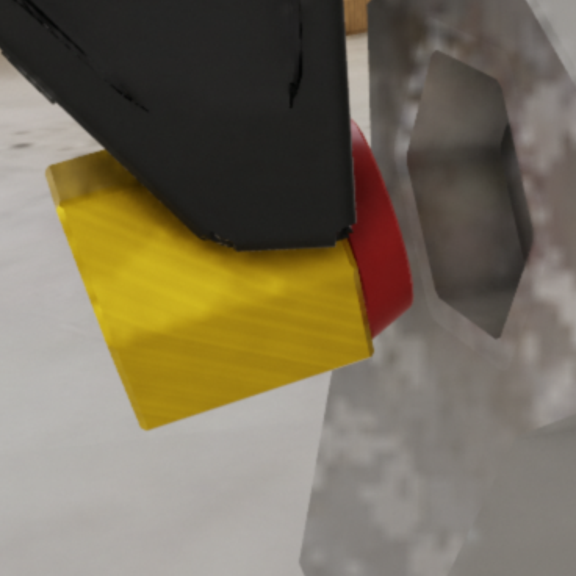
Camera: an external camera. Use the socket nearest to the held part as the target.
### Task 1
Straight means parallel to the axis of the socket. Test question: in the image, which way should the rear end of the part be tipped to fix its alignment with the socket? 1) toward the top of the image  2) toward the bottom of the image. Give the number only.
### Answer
1

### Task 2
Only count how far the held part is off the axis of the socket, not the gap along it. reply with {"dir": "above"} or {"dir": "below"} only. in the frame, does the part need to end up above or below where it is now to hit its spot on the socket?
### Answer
{"dir": "above"}

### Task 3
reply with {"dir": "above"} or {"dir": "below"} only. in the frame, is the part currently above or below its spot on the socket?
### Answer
{"dir": "below"}

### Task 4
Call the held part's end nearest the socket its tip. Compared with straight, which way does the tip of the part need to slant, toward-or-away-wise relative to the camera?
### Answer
Away from the camera

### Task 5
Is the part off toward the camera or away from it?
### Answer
away

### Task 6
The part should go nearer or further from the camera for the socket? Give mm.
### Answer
Nearer, 4.4 mm.

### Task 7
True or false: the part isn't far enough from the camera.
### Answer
False
